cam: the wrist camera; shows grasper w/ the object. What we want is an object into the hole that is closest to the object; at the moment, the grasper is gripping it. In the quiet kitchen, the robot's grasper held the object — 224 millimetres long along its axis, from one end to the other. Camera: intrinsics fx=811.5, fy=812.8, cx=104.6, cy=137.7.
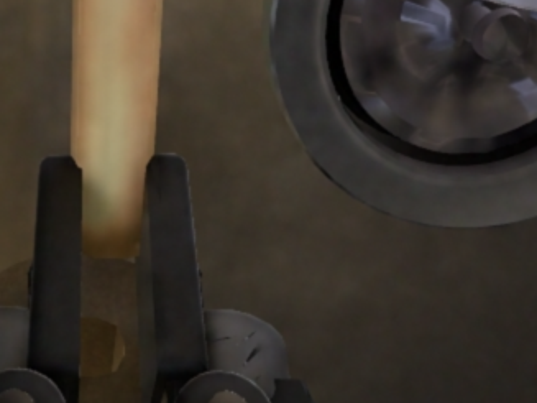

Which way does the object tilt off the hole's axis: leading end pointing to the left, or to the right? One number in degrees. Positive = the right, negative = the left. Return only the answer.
1
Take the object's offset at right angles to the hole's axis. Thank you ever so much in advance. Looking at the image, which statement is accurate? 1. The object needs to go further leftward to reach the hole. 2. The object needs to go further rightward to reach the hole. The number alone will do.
1
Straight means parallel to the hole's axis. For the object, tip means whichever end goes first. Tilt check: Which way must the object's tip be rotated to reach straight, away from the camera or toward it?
The tip must be rotated 15° away from the camera.
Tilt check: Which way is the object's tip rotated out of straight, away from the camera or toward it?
The tip is rotated 15° toward the camera.
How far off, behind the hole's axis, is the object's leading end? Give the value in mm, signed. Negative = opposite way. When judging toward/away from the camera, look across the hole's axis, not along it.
7.6
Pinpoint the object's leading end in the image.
(109, 242)
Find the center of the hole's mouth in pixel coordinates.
(78, 345)
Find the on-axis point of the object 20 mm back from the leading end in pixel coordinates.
(116, 130)
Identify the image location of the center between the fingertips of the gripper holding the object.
(109, 194)
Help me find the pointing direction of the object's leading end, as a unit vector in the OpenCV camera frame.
[-0.05, 0.91, 0.40]
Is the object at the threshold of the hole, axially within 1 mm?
no
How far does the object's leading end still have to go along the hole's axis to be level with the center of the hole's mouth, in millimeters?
17.8 mm
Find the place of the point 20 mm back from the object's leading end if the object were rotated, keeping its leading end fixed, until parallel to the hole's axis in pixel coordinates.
(117, 149)
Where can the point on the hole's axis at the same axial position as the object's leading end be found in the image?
(83, 276)
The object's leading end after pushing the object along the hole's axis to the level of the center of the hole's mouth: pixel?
(102, 311)
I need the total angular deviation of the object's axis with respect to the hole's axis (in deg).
15
